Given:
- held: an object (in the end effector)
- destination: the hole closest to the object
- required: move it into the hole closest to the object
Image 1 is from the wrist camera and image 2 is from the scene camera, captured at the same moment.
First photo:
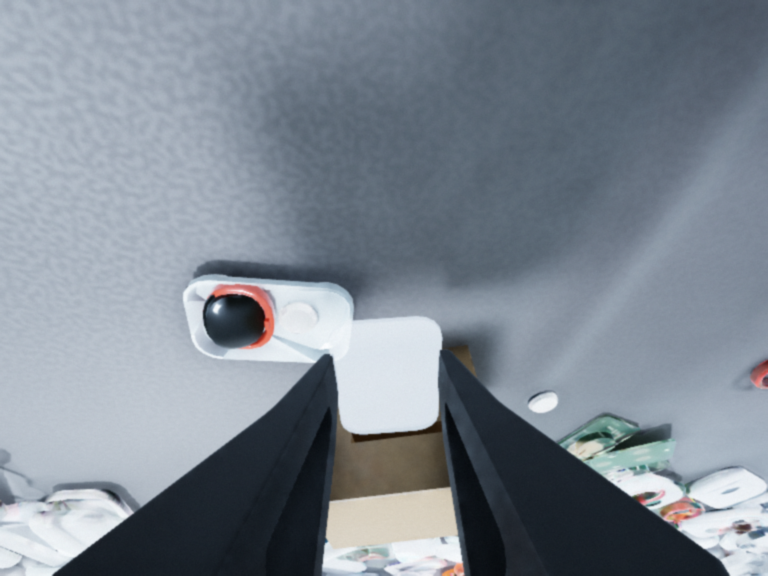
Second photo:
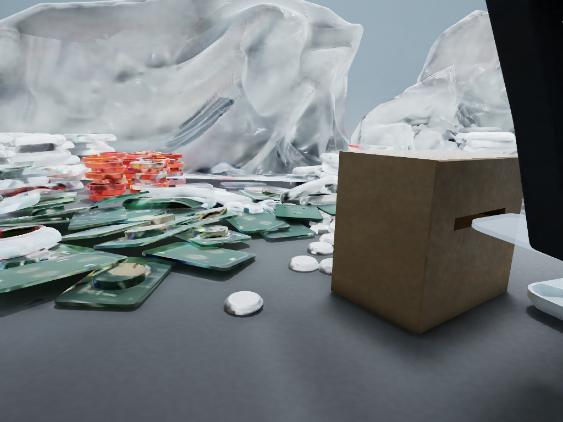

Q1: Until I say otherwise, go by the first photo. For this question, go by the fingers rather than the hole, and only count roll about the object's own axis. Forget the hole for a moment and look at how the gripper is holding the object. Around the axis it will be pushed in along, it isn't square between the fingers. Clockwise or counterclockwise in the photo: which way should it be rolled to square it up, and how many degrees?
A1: clockwise, 3 degrees

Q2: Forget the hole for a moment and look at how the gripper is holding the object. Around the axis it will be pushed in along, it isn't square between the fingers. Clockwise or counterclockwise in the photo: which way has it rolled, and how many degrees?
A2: counterclockwise, 3 degrees

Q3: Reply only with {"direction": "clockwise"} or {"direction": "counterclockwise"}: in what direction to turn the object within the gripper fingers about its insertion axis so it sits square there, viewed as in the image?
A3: {"direction": "clockwise"}

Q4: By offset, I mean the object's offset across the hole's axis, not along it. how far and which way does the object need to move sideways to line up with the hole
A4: 3.3 mm right

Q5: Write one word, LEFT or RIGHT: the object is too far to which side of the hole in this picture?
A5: LEFT

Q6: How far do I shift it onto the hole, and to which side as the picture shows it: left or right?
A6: 3.3 mm to the right

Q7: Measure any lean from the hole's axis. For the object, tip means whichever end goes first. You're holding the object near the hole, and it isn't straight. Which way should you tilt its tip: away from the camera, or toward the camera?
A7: away

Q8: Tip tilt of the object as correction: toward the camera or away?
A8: As correction, the tip should be tilted 5° away from the camera.

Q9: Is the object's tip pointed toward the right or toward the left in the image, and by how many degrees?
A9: Toward the left, 6°

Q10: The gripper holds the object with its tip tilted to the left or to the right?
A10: The tip is tilted to the left.
